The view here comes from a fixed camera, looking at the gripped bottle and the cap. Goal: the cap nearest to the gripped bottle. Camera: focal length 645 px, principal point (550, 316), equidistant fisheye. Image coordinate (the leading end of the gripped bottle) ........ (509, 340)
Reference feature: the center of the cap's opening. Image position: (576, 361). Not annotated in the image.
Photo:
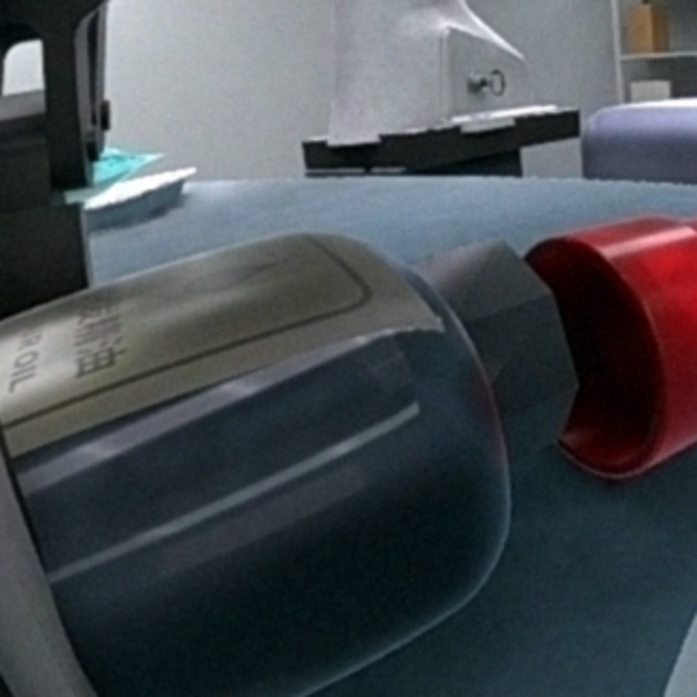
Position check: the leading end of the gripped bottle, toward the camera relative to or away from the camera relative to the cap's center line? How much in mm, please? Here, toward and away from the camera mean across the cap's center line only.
away, 0.5 mm
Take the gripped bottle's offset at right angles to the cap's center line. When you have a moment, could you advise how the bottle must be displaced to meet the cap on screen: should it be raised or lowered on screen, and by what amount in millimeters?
Lowered, 5.1 mm
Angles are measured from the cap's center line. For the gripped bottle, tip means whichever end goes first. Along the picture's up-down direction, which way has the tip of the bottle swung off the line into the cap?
Upward
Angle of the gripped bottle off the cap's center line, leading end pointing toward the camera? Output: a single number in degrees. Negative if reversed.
2
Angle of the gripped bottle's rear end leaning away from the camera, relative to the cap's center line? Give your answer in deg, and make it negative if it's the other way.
2
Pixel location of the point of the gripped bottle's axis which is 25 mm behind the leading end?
(311, 415)
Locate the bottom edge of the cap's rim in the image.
(612, 465)
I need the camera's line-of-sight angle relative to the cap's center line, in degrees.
56 deg
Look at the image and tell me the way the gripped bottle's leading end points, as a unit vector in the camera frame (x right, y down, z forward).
[0.80, -0.30, 0.52]
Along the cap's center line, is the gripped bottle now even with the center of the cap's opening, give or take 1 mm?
no
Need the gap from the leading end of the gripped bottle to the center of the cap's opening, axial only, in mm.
7.7 mm
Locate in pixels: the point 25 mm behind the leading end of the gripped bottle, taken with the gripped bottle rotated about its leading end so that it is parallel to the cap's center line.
(308, 404)
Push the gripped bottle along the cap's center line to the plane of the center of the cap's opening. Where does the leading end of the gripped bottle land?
(560, 323)
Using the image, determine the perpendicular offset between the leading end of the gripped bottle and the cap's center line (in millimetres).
5.1 mm
